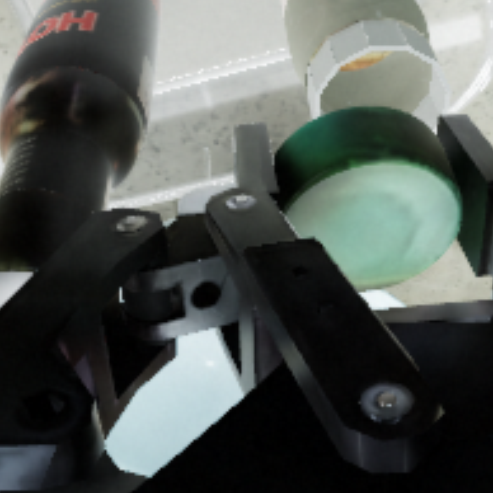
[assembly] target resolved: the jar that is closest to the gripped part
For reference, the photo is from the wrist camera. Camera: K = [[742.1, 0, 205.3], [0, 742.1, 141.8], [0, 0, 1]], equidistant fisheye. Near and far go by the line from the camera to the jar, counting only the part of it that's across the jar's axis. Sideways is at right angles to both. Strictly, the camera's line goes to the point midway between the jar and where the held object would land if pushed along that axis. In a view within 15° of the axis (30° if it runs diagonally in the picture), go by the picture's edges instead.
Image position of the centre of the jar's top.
(382,107)
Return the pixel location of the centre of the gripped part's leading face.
(355,178)
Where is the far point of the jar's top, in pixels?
(397,160)
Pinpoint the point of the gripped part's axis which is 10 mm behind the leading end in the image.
(362,209)
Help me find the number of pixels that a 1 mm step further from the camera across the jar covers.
3.2
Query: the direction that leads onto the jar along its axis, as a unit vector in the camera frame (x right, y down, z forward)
[0.00, -0.59, 0.81]
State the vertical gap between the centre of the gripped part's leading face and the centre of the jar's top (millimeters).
27.2
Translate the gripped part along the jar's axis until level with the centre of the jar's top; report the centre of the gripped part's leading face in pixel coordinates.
(338,111)
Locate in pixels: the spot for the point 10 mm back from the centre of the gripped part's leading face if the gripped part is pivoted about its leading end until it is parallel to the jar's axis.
(362,207)
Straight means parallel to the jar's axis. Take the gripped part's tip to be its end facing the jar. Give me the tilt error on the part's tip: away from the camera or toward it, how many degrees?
Toward the camera, 3°
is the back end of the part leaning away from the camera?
yes
